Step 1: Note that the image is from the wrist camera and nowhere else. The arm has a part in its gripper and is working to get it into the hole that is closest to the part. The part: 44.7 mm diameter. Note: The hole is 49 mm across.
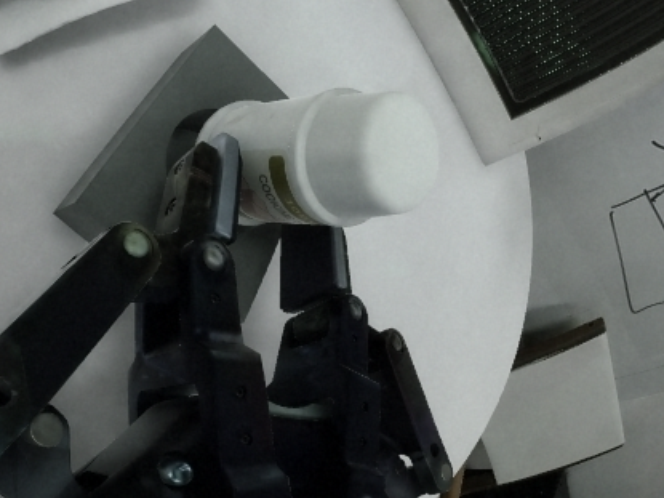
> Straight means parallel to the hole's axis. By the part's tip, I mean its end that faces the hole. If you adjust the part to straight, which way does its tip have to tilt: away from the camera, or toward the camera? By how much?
Toward the camera, 11 degrees
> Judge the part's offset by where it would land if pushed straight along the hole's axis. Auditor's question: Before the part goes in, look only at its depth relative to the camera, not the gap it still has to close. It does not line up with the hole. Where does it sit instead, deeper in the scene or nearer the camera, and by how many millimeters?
Deeper in the scene, 3.5 mm
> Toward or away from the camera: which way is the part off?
Away from the camera
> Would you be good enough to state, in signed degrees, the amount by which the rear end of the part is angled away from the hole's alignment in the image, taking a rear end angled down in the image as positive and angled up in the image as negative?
+10°
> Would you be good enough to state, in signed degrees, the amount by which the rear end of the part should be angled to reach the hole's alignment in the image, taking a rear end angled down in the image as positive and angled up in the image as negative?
-10°
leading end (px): (248, 163)
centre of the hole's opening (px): (224, 170)
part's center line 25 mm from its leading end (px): (291, 160)
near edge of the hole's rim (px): (171, 190)
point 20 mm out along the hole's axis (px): (259, 156)
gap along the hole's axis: 9.9 mm
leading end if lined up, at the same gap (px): (241, 164)
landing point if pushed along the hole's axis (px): (232, 169)
